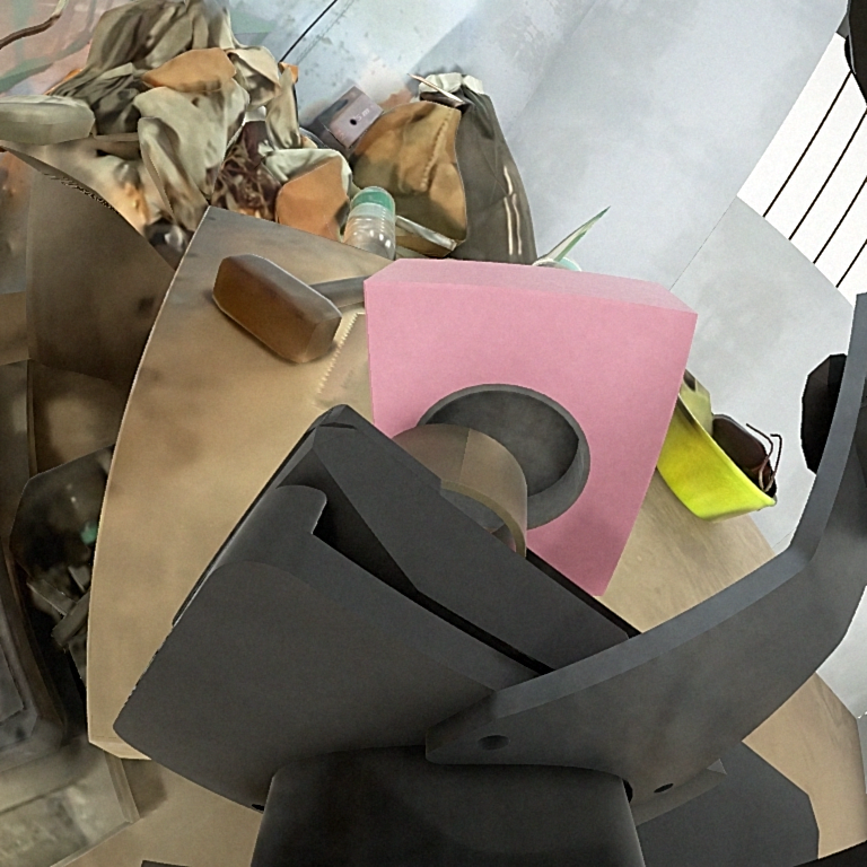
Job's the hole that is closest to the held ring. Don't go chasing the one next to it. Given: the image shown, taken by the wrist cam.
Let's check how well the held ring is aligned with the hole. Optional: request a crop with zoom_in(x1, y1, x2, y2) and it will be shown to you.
zoom_in(230, 280, 650, 700)
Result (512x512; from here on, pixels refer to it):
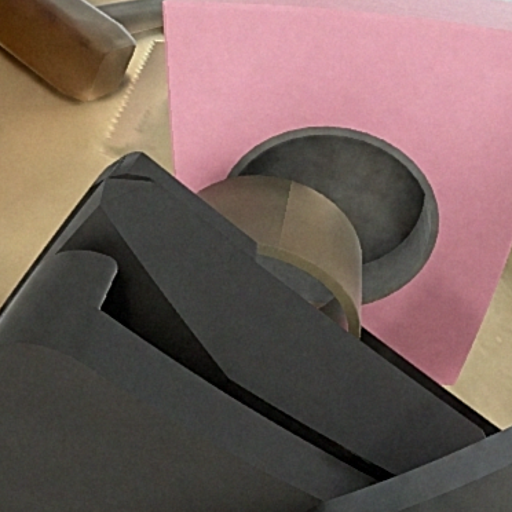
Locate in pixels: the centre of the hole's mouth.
(326, 228)
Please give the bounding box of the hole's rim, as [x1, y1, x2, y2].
[225, 134, 430, 303]
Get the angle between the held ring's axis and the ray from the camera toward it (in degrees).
41 degrees
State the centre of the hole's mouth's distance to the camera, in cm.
14.7 cm
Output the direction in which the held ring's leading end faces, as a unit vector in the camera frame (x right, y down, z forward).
[0.17, -0.53, 0.83]
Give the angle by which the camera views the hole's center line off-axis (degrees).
36 degrees
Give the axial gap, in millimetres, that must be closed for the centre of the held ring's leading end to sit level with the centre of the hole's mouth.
2.7 mm
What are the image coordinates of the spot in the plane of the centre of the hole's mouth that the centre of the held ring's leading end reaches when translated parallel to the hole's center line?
(265, 251)
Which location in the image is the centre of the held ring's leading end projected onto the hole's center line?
(326, 234)
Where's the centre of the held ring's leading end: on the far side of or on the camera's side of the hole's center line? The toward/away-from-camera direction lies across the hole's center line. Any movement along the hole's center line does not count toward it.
far side
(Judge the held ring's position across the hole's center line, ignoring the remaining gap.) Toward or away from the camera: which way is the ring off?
Away from the camera
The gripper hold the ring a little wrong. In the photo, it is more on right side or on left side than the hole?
Left side
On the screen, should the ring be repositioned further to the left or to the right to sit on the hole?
It should be repositioned further to the right.
